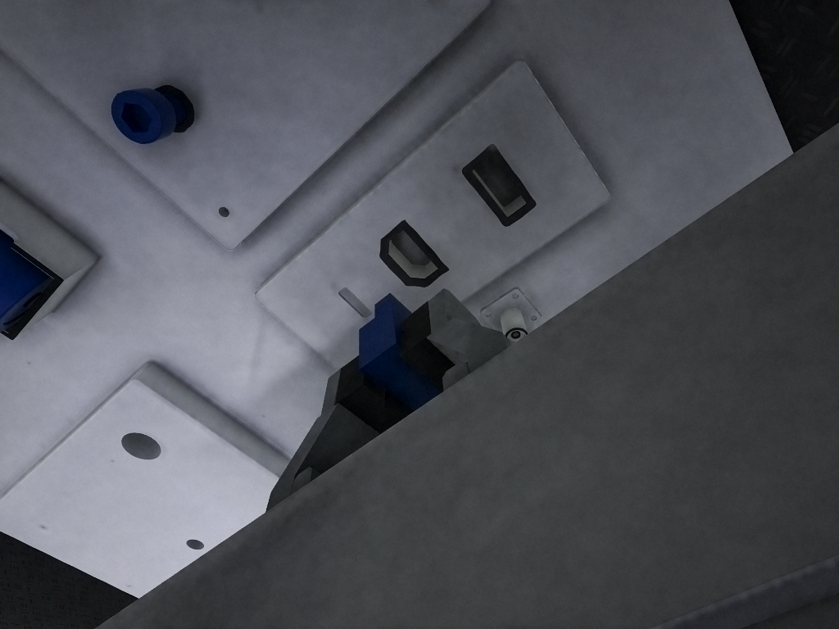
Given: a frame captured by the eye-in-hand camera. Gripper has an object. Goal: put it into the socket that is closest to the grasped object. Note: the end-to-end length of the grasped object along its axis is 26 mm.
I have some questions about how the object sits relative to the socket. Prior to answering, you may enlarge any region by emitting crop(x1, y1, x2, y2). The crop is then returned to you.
crop(300, 190, 540, 430)
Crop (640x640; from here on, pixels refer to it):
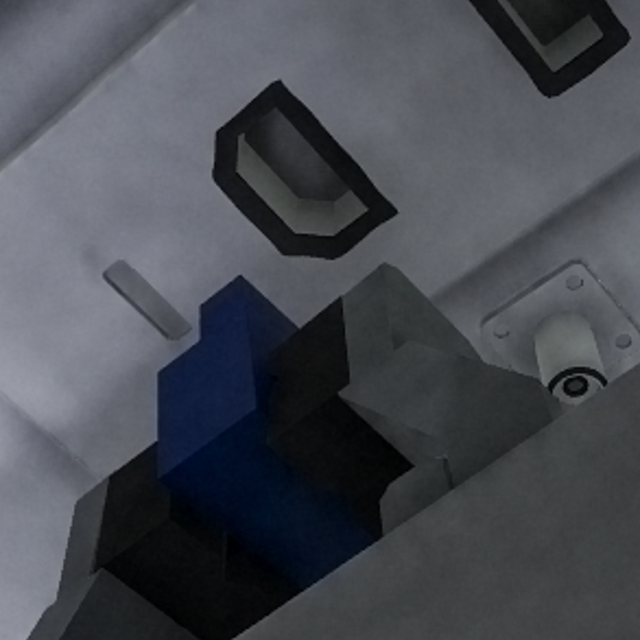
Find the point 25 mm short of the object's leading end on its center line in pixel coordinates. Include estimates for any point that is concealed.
(282, 498)
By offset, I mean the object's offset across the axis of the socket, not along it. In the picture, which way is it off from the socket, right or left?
left
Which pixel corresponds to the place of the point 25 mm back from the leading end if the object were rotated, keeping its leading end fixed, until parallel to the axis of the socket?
(243, 483)
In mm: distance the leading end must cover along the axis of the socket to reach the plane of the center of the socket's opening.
29 mm
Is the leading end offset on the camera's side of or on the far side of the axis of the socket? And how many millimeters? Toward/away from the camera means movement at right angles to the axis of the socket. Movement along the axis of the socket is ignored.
Far side, 6 mm
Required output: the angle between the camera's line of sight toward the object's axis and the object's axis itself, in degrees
36°
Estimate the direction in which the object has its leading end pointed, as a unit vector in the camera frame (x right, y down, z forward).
[-0.11, -0.58, 0.81]
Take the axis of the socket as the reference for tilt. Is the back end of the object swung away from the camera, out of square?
Yes
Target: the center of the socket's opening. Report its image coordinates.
(294, 183)
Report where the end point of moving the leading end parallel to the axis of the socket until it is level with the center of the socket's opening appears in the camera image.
(280, 224)
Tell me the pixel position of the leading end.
(263, 341)
